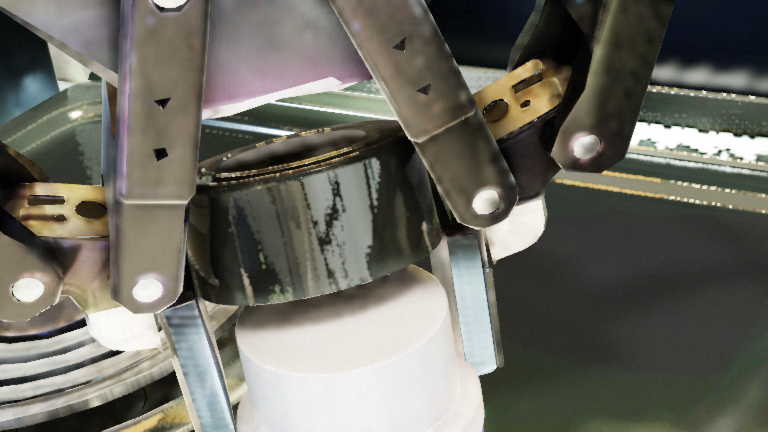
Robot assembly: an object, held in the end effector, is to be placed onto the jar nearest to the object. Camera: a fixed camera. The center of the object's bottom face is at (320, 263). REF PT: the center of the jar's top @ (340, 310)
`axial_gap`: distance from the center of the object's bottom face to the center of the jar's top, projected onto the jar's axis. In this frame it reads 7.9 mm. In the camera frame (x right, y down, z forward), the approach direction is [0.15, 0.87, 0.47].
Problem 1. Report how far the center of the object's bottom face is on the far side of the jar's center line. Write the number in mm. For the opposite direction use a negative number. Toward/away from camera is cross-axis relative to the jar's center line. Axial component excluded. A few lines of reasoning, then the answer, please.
Bottom at (320, 263), jar at (340, 310)
Gap along the axis ≈ 7.9 mm
Pushed straight on, it lands at (328, 300)
Its miss has a component of 12.4 px away from the camera
Scale that way ≈ 2.9 px/mm
Offset = 12.4 / 2.9 = 4.3 mm
Final answer: 4.3
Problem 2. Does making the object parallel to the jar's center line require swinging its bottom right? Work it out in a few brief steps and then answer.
Bottom at (320, 263)
20 mm back along its center line: (294, 154)
If it were straight, that would be at (299, 162)
The difference has a component of 3.9 px left
At about 5.82 px/mm, that's 3.9 / 5.82 = 0.7 mm
Its top leans asin(0.7 / 20) = 2° that way, so its bottom points right
Final answer: No
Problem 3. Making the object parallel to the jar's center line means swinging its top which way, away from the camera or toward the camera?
Toward
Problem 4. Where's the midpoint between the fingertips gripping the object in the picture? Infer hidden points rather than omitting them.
(345, 379)
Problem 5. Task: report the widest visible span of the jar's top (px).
214 px
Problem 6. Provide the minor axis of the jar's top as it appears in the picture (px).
111 px
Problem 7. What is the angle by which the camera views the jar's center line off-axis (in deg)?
59 deg
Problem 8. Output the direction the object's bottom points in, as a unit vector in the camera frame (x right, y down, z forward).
[0.22, 0.95, 0.21]
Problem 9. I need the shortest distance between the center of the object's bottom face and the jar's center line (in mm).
4.7 mm
